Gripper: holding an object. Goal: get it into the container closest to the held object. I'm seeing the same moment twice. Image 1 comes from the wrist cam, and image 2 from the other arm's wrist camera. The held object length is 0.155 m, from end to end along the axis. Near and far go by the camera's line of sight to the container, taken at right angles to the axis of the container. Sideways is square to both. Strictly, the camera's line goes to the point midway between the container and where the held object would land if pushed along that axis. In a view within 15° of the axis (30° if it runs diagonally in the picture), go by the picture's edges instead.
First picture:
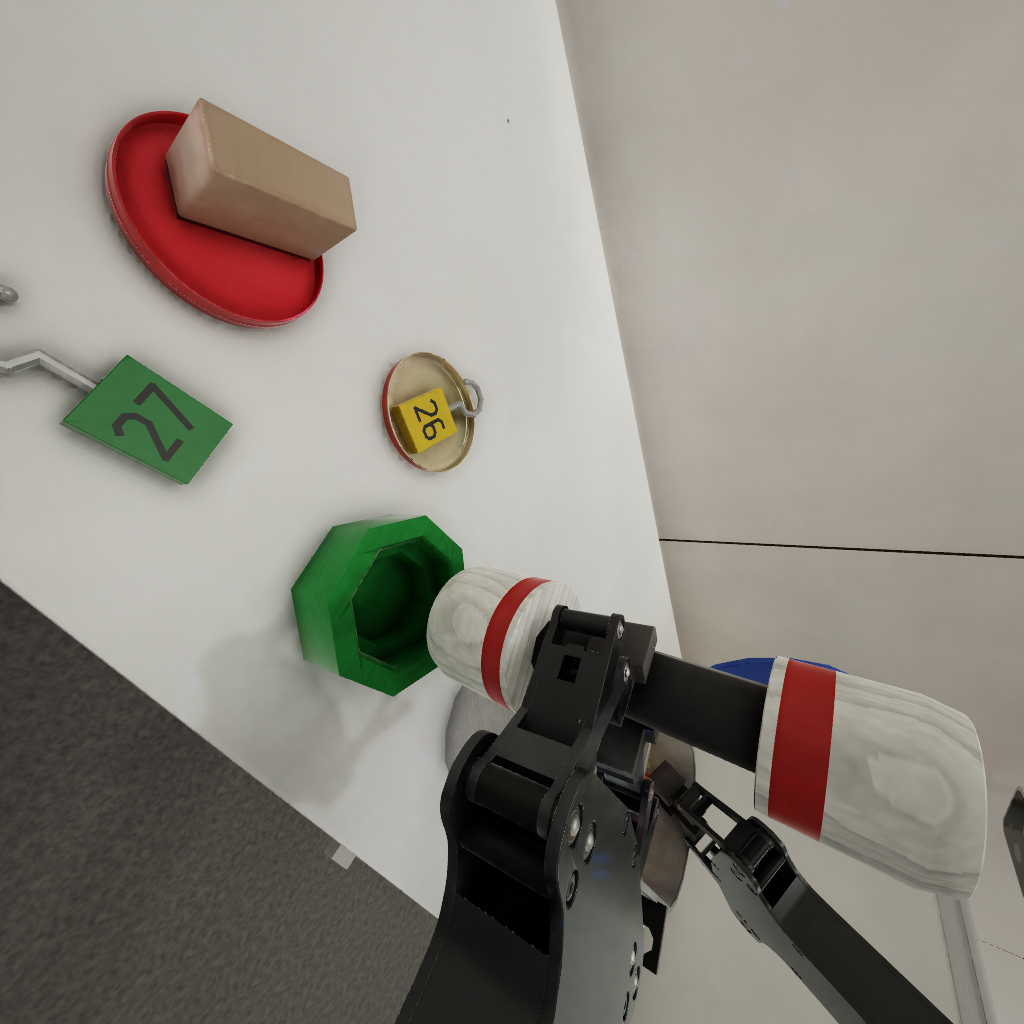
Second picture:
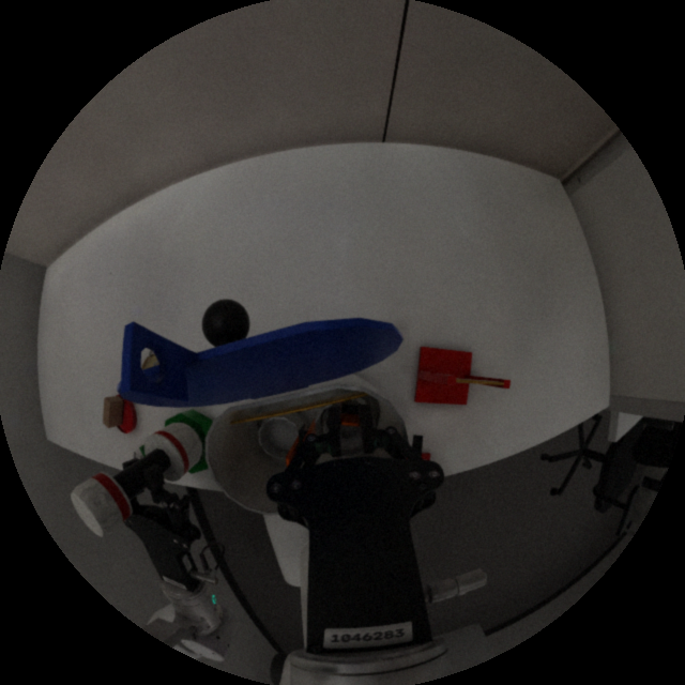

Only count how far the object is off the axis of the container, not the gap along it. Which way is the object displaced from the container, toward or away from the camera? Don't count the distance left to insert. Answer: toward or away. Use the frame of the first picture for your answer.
away
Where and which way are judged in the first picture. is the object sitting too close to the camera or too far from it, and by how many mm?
too far from the camera, 19.6 mm
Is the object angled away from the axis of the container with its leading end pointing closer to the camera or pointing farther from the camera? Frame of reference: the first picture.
farther
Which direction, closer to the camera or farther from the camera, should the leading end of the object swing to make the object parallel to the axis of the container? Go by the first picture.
closer
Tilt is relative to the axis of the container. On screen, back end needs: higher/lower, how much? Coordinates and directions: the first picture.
Higher, 5°
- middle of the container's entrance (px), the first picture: (410,602)
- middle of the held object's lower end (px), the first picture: (467,618)
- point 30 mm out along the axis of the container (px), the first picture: (458,612)
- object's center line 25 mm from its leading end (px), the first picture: (508,633)
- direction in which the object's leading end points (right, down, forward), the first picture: [-0.77, -0.09, 0.63]
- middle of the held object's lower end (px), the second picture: (185,442)
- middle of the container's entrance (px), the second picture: (185,444)
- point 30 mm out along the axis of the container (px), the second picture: (171,451)
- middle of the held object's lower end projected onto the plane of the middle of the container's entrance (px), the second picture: (194,437)
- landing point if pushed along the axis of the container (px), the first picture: (439,612)
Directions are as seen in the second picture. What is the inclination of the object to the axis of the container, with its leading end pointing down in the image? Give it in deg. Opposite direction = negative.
-6
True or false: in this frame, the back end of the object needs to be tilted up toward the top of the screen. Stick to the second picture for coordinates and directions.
True
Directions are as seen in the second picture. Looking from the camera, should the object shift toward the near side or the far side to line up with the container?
Far side
